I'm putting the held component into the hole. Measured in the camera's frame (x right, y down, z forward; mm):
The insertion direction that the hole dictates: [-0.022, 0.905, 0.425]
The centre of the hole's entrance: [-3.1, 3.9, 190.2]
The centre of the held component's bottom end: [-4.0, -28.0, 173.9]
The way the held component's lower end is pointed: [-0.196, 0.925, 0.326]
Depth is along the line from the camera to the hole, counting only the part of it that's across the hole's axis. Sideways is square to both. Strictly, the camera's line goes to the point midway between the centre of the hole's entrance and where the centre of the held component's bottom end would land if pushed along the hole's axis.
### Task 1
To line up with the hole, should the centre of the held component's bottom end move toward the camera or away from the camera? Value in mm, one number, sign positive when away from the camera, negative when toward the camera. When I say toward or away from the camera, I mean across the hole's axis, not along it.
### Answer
1
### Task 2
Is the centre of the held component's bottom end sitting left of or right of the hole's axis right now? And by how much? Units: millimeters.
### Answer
left, 2 mm
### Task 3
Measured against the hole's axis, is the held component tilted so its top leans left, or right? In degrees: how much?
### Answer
right, 10.1 deg
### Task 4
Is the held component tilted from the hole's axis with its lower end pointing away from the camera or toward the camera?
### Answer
toward
